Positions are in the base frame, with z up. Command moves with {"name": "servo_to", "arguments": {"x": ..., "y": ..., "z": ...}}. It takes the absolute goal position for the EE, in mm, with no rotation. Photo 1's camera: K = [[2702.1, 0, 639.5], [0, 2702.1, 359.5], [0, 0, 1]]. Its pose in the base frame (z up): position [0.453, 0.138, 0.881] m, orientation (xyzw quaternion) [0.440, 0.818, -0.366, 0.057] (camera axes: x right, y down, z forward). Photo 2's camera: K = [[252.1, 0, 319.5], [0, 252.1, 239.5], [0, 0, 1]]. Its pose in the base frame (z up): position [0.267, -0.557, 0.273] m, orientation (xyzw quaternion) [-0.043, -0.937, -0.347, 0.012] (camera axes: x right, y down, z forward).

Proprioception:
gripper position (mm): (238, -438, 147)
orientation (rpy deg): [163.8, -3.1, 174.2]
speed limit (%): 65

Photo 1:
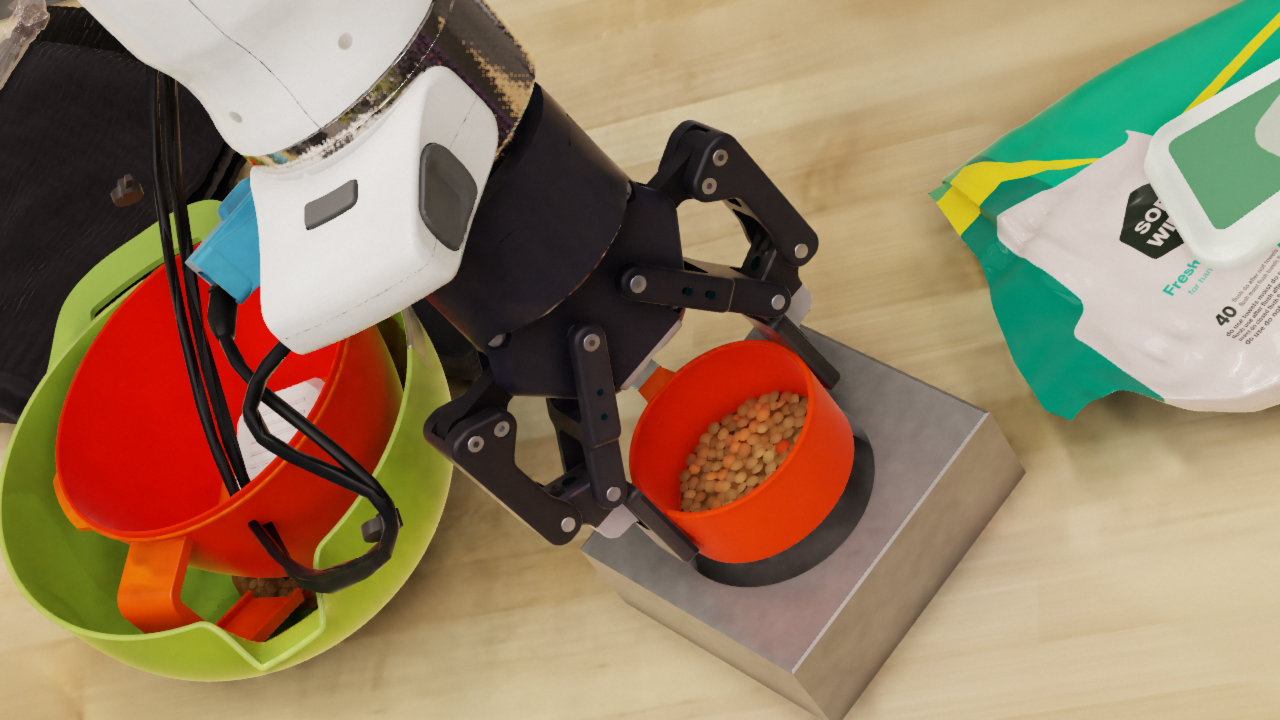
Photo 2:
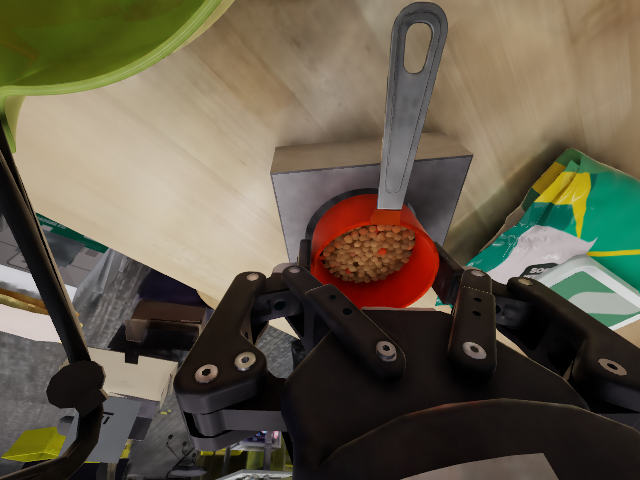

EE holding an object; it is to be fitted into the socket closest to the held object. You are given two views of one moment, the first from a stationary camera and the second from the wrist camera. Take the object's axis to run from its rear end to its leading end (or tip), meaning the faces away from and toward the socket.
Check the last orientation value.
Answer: [163.8, -3.1, 174.2]
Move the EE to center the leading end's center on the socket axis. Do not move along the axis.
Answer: {"name": "servo_to", "arguments": {"x": 240, "y": -437, "z": 147}}
